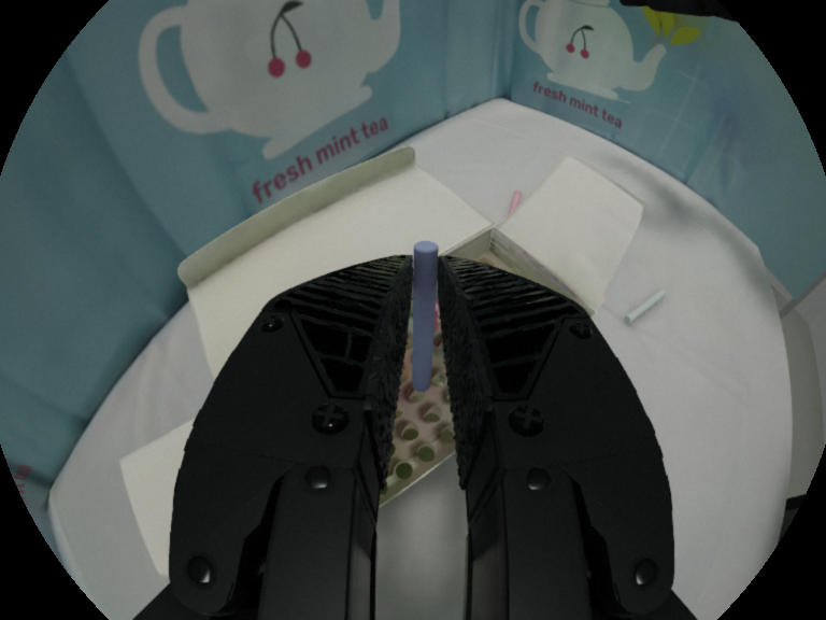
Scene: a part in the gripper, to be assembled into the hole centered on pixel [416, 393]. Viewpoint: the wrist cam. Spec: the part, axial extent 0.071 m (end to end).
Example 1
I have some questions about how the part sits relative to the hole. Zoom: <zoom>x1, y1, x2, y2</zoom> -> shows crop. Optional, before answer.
<zoom>380, 340, 490, 450</zoom>
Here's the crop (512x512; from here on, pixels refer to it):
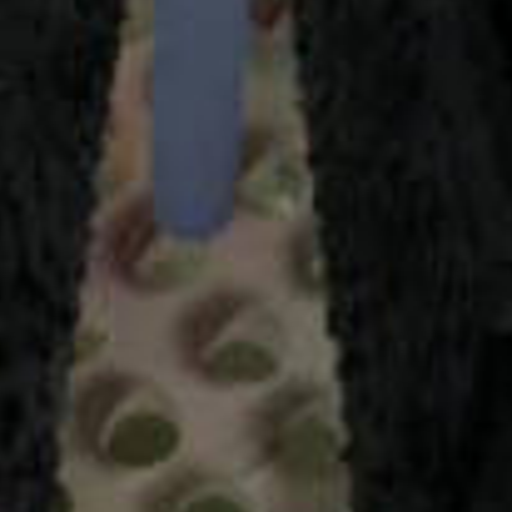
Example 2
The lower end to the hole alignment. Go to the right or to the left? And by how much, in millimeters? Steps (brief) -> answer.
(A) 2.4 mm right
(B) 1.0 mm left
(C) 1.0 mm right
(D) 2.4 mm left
Lower end at [193, 206], hole at [170, 247]
Gap along the axis ≈ 2.2 mm
Pushed straight in, it lands at [193, 212]
Its miss has a component of 23.2 px to the right
Scale that way ≈ 9.78 px/mm
Offset = 23.2 / 9.78 = 2.4 mm
So: D
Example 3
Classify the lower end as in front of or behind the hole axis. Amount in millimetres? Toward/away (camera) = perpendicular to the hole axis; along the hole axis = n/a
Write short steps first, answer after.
Lower end at [193, 206], hole at [170, 247]
Gap along the axis ≈ 2.2 mm
Pushed straight in, it lands at [193, 212]
Its miss has a component of 34.5 px away from the viewer
Scale that way ≈ 9.34 px/mm
Offset = 34.5 / 9.34 = 3.7 mm
So: 3.7 mm behind
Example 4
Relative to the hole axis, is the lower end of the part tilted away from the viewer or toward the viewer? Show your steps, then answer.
If it were straight, the part would be seen about 18° from end-on
It's seen about 37° from end-on
Its rear end leans 37 - 18 = 19° away from the viewer, so its lower end points toward the viewer
So: toward
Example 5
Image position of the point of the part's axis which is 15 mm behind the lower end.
[196, 108]
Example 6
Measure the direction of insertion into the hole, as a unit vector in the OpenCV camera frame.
[0.02, 0.53, 0.85]
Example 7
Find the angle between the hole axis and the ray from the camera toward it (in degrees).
16
